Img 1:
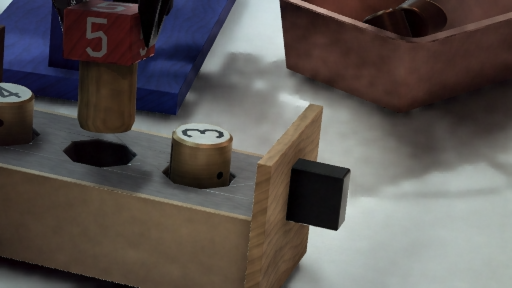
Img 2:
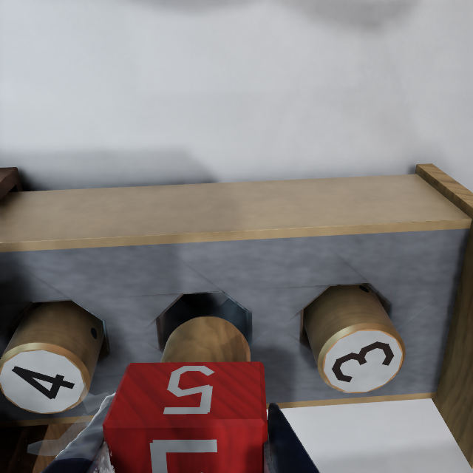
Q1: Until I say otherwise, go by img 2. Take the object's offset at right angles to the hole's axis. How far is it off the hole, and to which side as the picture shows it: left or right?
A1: 0.9 mm to the right

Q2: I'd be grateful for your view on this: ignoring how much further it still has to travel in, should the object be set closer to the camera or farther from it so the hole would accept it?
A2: farther

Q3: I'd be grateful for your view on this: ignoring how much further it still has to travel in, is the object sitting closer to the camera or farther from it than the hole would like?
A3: closer

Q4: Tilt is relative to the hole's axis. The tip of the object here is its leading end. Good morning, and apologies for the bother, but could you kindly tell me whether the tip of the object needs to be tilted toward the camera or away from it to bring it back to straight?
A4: Toward

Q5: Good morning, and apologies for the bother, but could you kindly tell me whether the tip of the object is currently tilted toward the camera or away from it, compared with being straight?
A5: Away

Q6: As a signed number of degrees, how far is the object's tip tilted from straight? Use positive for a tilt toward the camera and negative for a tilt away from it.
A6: -8°

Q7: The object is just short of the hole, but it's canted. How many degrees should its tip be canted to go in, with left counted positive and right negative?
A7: +5°
